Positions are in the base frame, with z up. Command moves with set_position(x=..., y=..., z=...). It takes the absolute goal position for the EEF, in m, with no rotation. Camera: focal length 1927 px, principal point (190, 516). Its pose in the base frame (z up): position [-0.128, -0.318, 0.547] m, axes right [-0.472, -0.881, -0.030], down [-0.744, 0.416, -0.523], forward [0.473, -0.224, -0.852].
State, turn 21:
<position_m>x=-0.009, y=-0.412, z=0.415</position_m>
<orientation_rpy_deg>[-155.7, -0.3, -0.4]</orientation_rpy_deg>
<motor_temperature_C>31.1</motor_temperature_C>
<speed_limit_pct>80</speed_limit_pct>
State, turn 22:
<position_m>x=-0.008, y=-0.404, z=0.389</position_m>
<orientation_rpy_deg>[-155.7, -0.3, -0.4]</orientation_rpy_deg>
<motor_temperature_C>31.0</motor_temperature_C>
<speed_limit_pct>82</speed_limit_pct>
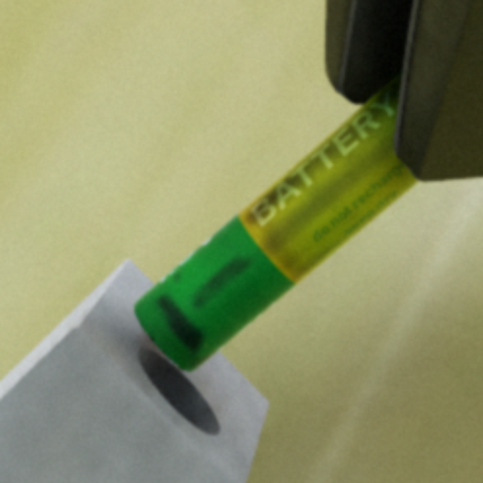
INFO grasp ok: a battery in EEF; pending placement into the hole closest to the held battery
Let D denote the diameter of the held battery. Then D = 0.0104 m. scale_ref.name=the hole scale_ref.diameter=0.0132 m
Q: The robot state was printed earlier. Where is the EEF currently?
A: x=-0.008, y=-0.404, z=0.389
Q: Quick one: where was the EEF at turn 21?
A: x=-0.009, y=-0.412, z=0.415
